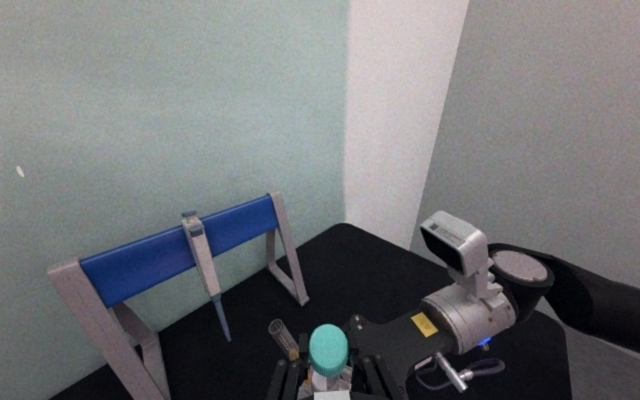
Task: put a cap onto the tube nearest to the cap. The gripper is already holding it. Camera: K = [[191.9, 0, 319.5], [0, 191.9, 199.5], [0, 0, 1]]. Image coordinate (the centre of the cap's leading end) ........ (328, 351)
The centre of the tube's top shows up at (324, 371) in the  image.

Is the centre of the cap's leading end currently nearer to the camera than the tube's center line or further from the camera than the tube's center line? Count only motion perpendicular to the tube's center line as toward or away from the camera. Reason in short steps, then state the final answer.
Lower end at (328, 351), tube at (324, 371)
Gap along the axis ≈ 29.2 mm
Pushed straight on, it lands at (328, 368)
Its miss has a component of 3.3 px further from the camera
Scale that way ≈ 1.33 px/mm
Offset = 3.3 / 1.33 = 2.5 mm
So: Further
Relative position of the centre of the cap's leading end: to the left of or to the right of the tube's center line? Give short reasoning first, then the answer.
Lower end at (328, 351), tube at (324, 371)
Gap along the axis ≈ 29.2 mm
Pushed straight on, it lands at (328, 368)
Its miss has a component of 3.6 px to the right
Scale that way ≈ 1.07 px/mm
Offset = 3.6 / 1.07 = 3.4 mm
So: Right
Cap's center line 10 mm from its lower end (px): (328, 346)
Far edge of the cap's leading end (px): (327, 329)
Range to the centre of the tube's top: 23.9 cm
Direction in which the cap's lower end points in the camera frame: [0.01, 0.85, 0.53]
